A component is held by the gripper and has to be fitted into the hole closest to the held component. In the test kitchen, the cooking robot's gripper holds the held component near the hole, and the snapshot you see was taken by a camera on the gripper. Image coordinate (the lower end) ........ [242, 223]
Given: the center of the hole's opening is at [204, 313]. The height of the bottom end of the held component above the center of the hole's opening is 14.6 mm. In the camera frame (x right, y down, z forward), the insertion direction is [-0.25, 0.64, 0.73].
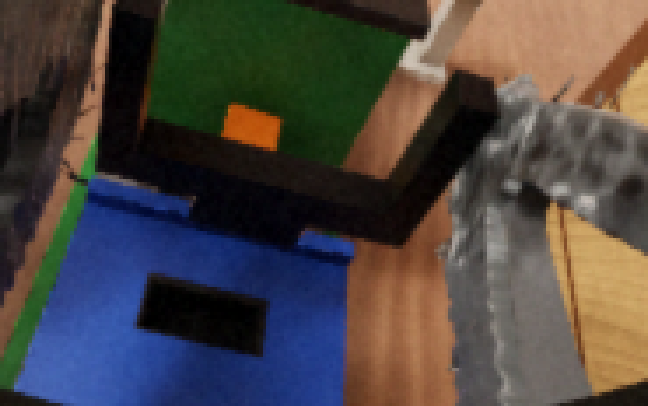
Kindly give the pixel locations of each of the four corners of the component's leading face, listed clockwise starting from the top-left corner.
[194, 194], [294, 220], [290, 252], [186, 226]
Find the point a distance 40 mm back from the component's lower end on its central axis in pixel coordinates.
[307, 60]
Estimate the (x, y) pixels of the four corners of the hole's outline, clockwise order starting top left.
[153, 277], [263, 303], [257, 351], [141, 323]
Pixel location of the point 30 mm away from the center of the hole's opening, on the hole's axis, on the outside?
[242, 223]
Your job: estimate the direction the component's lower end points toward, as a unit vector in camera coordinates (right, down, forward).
[-0.24, 0.64, 0.72]
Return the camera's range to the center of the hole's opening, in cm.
12.7 cm
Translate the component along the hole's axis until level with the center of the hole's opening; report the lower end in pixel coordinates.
[224, 264]
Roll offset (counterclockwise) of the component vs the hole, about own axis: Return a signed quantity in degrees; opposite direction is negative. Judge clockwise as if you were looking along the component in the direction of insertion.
0
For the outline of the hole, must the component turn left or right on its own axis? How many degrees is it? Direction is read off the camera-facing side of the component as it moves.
0°
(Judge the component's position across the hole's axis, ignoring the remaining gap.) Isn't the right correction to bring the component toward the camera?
Yes
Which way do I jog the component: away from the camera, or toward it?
toward
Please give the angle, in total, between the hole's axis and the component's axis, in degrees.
1°
